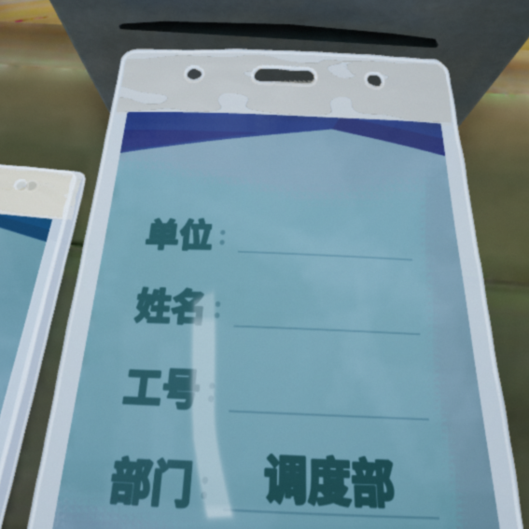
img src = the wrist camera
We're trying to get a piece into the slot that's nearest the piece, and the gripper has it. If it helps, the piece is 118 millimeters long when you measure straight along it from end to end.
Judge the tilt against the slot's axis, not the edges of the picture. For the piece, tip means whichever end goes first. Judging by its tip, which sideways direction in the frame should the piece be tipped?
Right
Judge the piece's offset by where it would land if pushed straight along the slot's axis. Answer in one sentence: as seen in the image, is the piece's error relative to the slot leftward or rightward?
Its error is rightward.
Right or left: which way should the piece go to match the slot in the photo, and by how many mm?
Left, 2.0 mm
